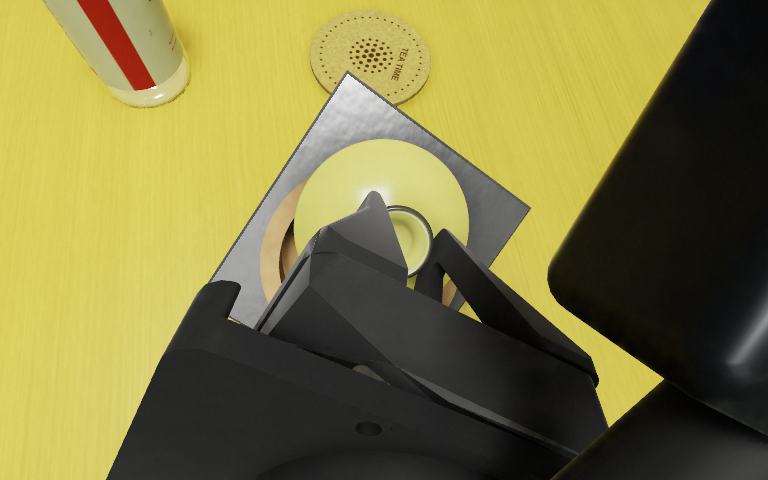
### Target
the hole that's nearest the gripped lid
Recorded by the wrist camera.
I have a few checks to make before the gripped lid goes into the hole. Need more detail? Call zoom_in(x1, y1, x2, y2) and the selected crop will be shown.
zoom_in(90, 0, 550, 460)
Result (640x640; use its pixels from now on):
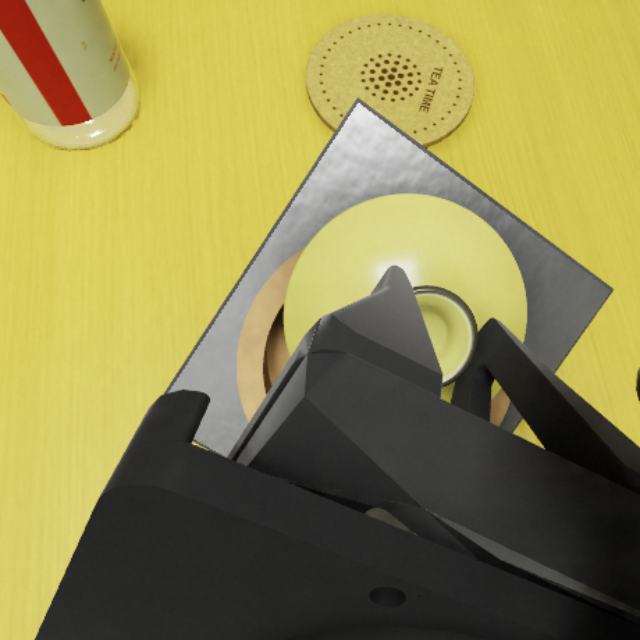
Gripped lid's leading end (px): [408, 318]
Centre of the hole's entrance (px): [381, 368]
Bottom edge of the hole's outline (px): [382, 477]
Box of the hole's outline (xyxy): [263, 252, 492, 477]
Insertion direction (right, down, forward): [-0.15, -0.19, 0.97]
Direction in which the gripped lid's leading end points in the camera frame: [-0.15, -0.19, 0.97]
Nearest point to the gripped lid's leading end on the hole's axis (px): [385, 378]
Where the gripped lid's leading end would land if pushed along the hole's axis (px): [402, 312]
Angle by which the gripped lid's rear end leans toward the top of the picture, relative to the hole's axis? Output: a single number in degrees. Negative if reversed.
-0.2
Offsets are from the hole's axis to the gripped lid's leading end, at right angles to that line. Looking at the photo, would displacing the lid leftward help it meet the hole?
Yes
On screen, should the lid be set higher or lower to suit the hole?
lower
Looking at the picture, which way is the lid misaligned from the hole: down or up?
Up
